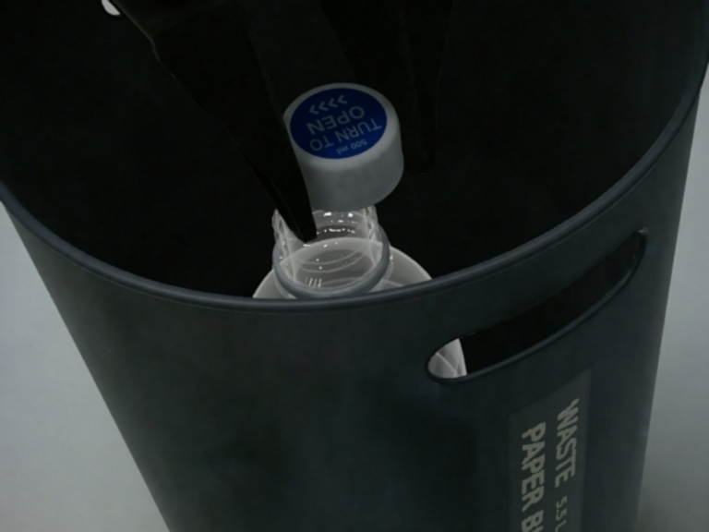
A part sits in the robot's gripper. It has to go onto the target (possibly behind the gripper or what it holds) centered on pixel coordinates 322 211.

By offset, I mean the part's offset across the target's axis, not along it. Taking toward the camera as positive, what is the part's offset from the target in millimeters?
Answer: -6 mm

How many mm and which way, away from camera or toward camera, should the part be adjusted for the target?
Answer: 6 mm toward the camera.

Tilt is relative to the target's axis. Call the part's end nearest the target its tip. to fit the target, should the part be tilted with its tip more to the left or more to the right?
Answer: right

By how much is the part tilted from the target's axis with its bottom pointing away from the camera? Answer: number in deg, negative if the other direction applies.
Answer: 4

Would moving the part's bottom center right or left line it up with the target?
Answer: Left

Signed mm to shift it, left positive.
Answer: 7 mm
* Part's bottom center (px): (343,166)
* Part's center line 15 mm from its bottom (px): (338,126)
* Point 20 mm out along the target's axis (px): (312,156)
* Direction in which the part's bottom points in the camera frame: [0.08, 0.62, 0.78]
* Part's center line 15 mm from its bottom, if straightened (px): (336,124)
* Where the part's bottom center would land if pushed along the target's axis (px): (347,189)
